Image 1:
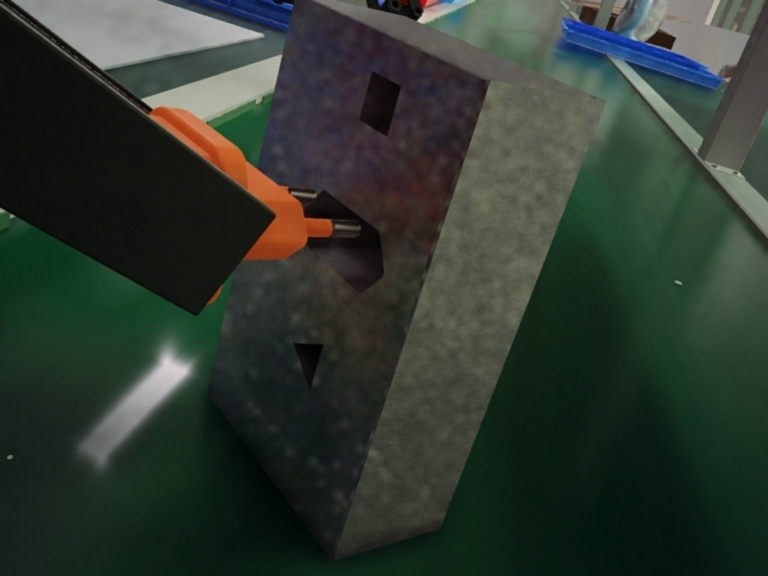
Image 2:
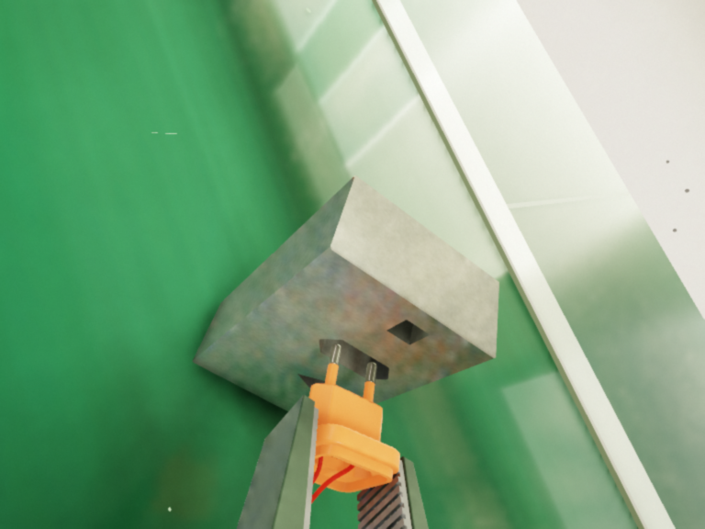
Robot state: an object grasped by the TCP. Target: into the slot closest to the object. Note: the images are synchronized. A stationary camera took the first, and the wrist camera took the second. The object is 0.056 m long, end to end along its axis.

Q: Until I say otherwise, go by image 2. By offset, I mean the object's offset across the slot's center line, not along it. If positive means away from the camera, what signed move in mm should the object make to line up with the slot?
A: +7 mm
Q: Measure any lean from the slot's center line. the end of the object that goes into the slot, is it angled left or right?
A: left
